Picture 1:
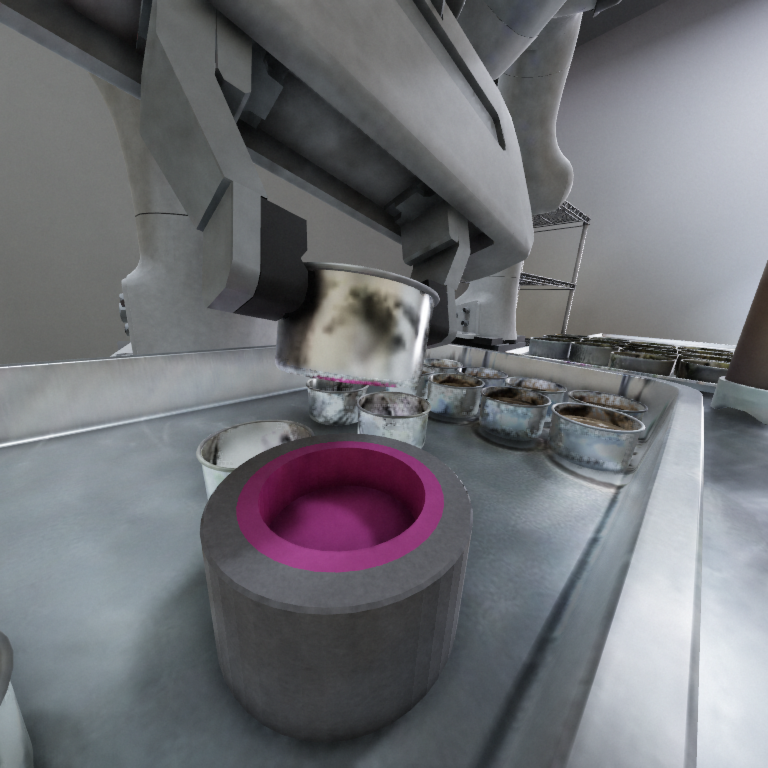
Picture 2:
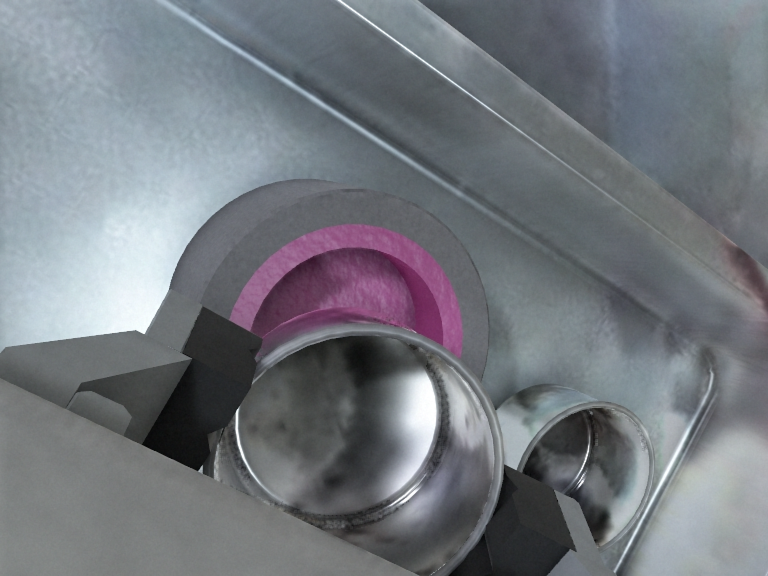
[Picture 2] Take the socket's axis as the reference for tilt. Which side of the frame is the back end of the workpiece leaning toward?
Left
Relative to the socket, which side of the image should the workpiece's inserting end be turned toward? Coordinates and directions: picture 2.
Left
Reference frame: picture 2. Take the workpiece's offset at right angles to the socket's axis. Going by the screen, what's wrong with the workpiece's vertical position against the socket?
It's low
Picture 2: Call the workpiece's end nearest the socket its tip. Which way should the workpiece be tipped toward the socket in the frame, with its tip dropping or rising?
rising
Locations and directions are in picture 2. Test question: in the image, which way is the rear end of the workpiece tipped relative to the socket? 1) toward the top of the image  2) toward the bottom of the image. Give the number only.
1
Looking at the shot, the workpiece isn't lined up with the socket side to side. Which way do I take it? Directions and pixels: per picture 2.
Right
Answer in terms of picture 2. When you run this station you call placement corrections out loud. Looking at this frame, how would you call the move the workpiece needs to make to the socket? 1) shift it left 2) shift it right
2
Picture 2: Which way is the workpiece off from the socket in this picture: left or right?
left
